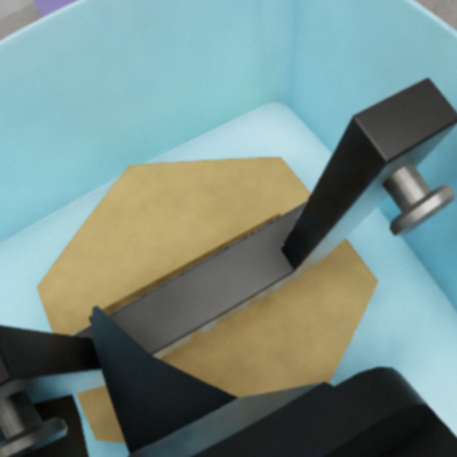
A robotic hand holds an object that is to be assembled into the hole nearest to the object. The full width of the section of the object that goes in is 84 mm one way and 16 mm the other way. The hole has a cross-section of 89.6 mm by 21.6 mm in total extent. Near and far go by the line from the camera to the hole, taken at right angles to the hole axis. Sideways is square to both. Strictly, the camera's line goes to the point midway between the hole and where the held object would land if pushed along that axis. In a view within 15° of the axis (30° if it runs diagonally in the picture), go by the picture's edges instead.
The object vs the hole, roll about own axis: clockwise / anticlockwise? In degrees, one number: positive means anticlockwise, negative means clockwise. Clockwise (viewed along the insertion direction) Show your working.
Across its bottom, its midline runs from [104, 363] to [303, 248]
Matched to the hole, that would run from [103, 361] to [304, 250]
So it's rolled about 1° anticlockwise
So: +1

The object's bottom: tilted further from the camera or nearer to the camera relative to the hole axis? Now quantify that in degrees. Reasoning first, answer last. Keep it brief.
Bottom at [205, 306]
50 mm back along its center line: [197, 285]
If it were straight, that would be at [179, 244]
The difference has a component of 43.0 px nearer to the camera
At about 3.66 px/mm, that's 43.0 / 3.66 = 11.7 mm
Its upper end leans asin(11.7 / 50) = 14° that way, so its bottom points further from the camera
So: 14 degrees further

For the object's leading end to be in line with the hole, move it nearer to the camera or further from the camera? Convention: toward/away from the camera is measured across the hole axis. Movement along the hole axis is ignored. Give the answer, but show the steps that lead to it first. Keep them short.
Bottom at [205, 306], hole at [197, 285]
Gap along the axis ≈ 10.7 mm
Pushed straight in, it lands at [208, 315]
Its miss has a component of 31.9 px nearer to the camera
Scale that way ≈ 2.43 px/mm
Offset = 31.9 / 2.43 = 13.1 mm
So: further

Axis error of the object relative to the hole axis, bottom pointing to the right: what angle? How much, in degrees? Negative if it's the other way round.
0
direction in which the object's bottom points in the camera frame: [0.06, 0.23, 0.97]
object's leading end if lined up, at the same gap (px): [193, 275]
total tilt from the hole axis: 14 degrees
